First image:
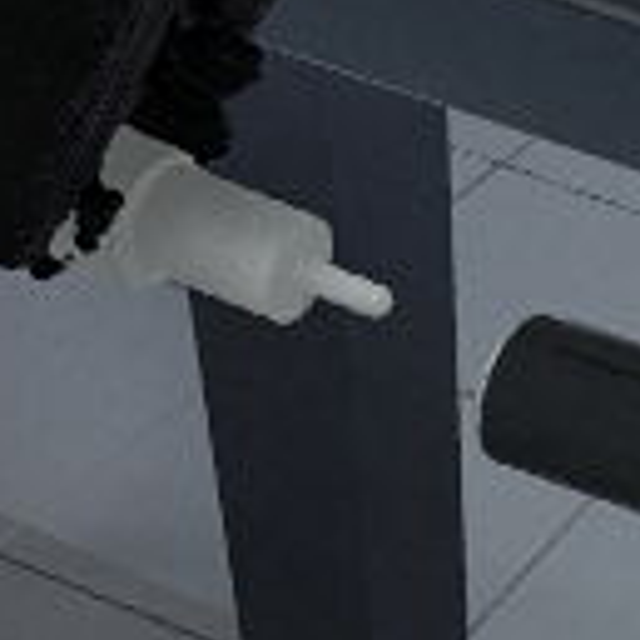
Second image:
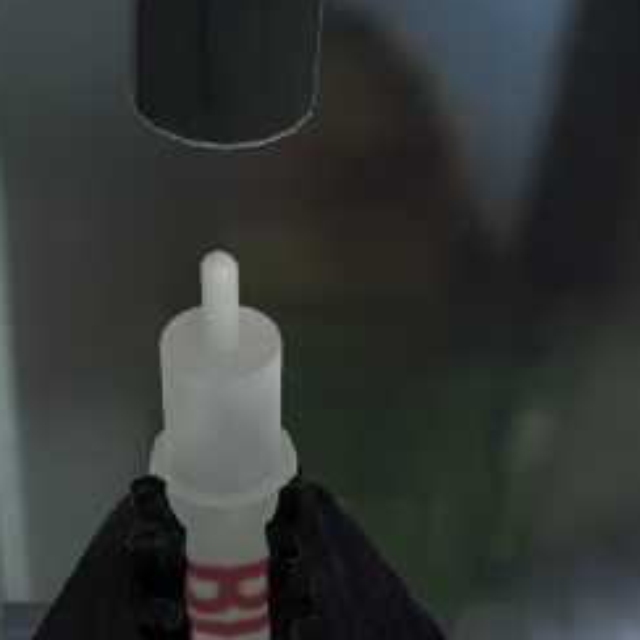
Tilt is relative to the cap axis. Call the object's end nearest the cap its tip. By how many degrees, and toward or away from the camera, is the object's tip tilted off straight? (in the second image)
5.2 degrees, away from the camera.
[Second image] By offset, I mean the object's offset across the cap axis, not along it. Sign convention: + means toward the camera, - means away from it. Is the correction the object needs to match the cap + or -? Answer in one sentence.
The correction is -.
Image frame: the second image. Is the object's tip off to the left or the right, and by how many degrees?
The left, 3.5°
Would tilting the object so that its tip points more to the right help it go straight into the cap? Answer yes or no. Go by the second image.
yes
